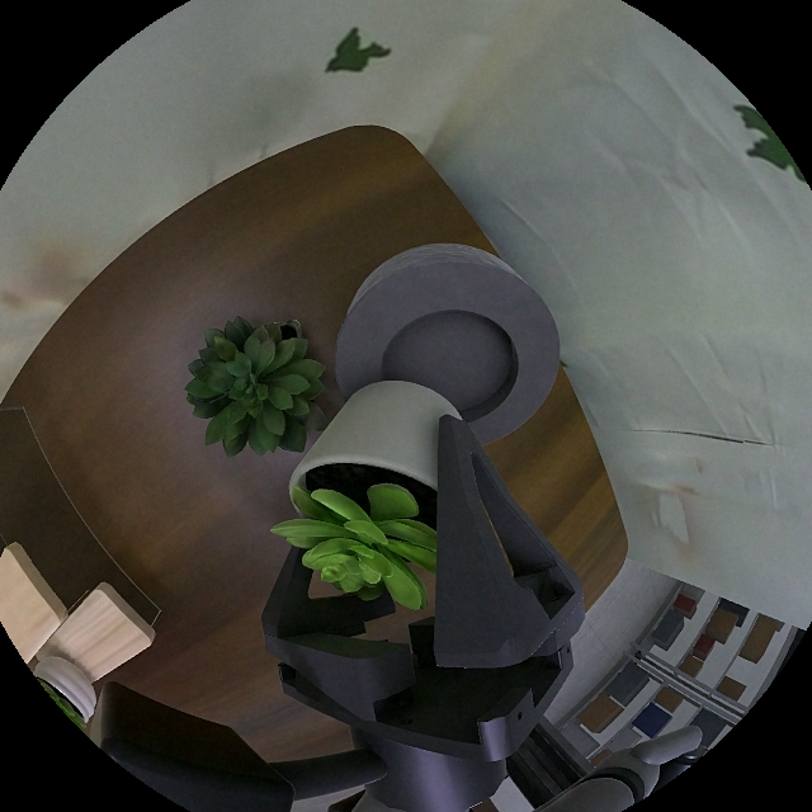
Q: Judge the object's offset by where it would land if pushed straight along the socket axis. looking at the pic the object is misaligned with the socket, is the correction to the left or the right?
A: to the right
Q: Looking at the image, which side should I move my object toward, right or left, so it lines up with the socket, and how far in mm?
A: Right, 23.2 mm
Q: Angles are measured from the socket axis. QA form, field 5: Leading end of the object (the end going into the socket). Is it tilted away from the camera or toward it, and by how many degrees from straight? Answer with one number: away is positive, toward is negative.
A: 2.9°
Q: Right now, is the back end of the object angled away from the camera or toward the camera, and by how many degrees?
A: Toward the camera, 2.9 degrees
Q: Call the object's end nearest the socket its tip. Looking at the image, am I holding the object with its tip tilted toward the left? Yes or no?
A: No
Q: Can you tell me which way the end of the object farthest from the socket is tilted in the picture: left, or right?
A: Left
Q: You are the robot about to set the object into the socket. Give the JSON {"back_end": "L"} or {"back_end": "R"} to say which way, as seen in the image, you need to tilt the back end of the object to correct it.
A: {"back_end": "R"}
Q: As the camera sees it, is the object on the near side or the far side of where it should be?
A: the far side
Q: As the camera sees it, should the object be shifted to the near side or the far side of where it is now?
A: the near side
